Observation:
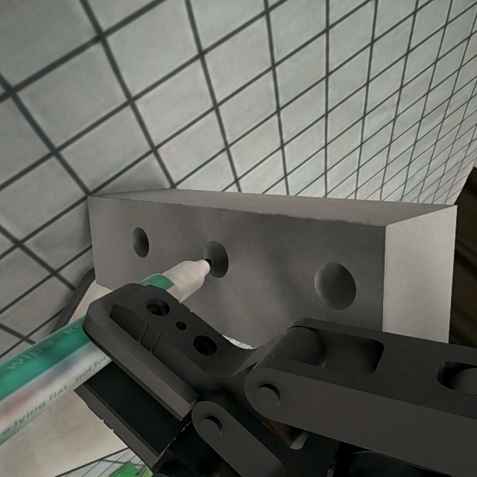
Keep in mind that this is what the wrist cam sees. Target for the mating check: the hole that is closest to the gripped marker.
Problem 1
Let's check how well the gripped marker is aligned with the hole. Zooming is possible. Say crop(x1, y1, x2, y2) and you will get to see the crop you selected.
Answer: crop(100, 180, 250, 330)
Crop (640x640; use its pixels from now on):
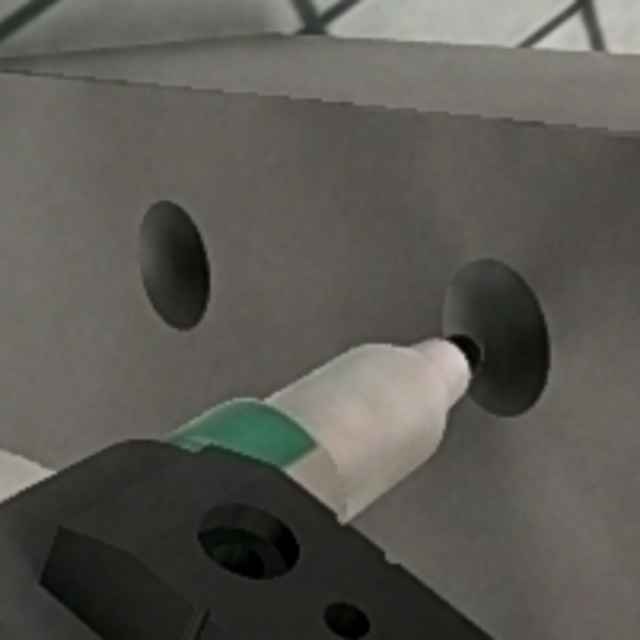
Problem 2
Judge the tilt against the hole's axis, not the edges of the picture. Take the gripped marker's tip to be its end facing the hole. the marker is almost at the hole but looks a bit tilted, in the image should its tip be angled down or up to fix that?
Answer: its tip should be angled down.
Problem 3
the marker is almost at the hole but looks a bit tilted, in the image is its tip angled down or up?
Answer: its tip is angled up.
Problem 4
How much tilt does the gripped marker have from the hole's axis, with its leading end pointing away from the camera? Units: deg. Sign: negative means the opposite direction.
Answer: 17
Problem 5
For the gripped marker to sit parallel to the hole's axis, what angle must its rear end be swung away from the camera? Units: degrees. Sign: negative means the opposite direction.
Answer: 17
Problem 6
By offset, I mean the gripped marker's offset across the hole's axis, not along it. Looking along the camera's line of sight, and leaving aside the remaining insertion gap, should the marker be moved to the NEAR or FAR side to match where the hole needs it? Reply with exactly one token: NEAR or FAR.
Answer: NEAR
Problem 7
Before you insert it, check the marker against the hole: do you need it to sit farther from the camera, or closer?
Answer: Closer
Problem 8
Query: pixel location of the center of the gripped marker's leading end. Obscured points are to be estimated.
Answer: [477, 345]
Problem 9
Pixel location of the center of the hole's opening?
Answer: [494, 338]
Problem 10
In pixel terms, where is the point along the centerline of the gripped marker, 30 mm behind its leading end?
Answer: [300, 464]
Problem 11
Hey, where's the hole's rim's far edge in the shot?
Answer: [446, 350]
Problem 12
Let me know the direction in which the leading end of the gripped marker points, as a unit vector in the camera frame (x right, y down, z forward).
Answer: [0.44, -0.29, 0.85]
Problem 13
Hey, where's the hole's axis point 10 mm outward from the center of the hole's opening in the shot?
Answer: [413, 358]
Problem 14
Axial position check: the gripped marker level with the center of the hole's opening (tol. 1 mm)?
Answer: Yes
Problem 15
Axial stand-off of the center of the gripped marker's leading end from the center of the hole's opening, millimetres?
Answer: 0.4 mm
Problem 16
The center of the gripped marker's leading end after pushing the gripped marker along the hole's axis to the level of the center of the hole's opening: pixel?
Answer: [480, 344]
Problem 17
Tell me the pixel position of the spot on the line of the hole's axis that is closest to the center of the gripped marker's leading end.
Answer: [491, 338]
